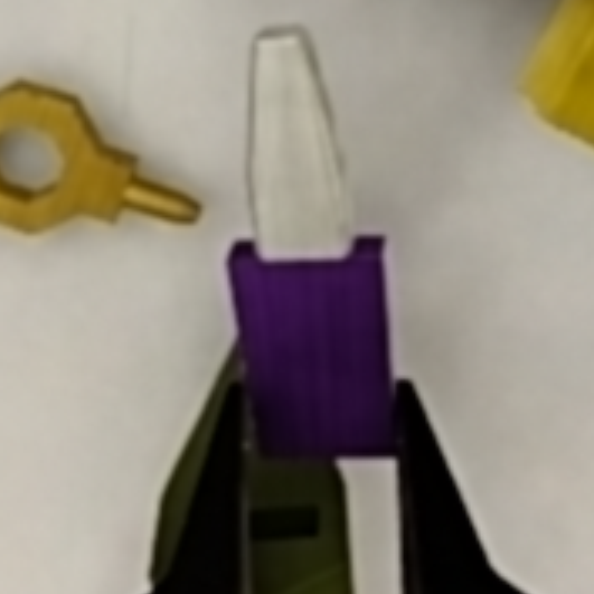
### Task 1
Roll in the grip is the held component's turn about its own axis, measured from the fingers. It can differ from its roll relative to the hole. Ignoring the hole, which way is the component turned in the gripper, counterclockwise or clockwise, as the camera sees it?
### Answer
It's turned clockwise in the gripper.

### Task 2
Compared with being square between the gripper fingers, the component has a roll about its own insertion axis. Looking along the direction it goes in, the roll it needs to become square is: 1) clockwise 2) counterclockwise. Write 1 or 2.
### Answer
2

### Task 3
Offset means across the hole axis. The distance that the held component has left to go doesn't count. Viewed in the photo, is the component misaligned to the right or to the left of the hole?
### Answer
Right

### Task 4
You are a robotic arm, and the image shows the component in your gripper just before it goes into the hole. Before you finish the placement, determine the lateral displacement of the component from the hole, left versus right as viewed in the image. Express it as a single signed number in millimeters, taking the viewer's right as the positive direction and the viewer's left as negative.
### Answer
+11.3 mm

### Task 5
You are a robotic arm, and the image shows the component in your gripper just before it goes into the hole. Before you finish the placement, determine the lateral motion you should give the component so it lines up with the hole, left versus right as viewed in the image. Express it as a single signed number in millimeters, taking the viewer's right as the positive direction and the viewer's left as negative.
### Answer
-11.3 mm

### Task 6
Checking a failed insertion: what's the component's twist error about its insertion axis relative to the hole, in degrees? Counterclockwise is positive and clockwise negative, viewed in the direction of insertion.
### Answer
-8°
